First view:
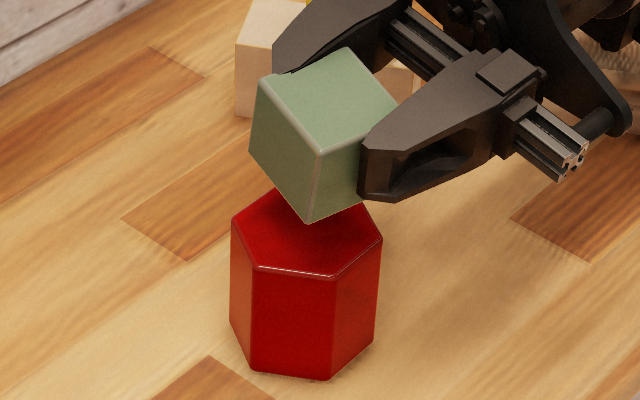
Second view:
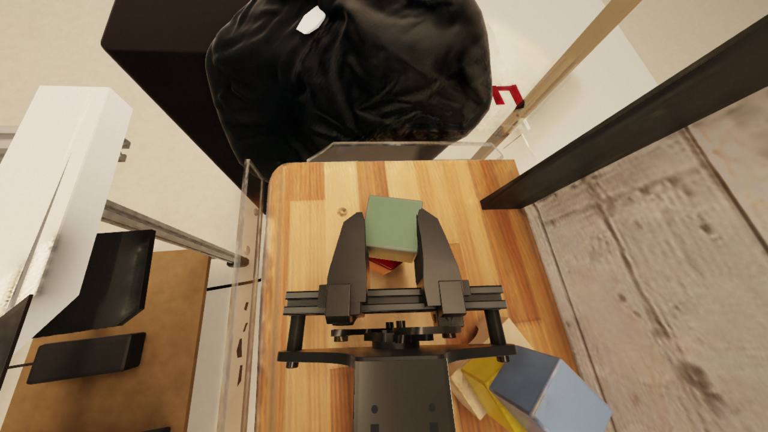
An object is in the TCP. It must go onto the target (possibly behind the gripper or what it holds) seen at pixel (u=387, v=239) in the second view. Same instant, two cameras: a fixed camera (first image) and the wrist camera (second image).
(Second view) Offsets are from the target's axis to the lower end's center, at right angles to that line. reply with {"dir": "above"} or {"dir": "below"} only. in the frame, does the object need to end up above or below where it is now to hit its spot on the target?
{"dir": "above"}
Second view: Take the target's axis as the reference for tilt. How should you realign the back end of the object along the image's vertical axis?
Tilt it down
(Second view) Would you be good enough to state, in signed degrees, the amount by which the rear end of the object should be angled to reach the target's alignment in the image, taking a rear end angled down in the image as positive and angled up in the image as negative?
+1.9°
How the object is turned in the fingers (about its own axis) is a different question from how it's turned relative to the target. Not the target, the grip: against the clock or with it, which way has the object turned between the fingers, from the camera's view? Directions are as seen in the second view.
with
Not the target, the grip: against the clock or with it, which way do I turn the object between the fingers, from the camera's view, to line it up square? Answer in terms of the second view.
against
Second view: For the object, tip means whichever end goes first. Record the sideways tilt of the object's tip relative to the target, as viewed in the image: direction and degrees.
Right, 10.5°
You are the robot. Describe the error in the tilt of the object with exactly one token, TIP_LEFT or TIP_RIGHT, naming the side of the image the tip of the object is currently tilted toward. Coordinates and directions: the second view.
TIP_RIGHT
